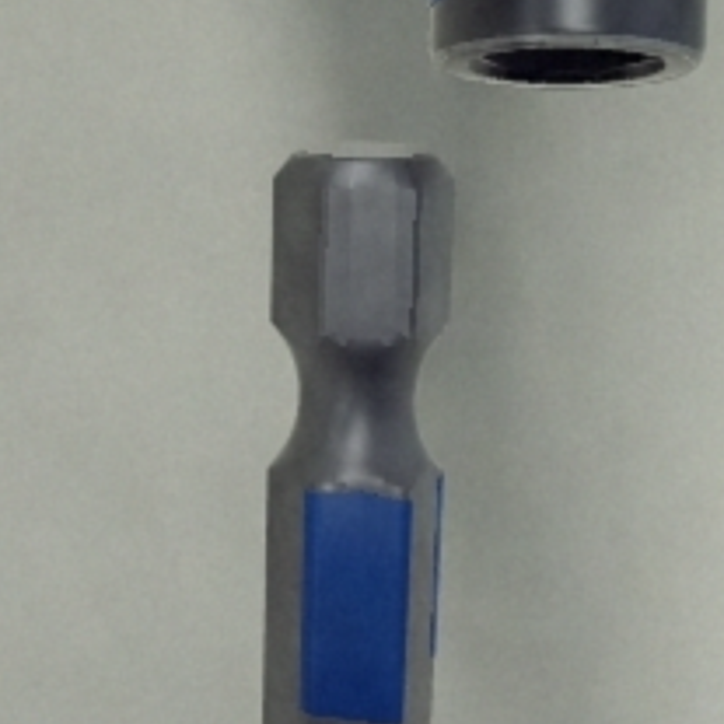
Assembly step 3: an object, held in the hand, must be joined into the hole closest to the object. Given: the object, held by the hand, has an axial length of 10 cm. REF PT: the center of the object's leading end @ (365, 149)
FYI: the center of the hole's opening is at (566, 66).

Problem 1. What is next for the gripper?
Tilt the object's back end 15 deg closer to the camera, pivoting on its leading end. Shift the object 8 mm right and 2 mm closer to the camera. Then push it straight in.
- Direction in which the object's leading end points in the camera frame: [0.01, -0.94, -0.34]
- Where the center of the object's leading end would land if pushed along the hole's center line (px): (367, 72)
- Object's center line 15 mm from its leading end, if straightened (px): (353, 538)
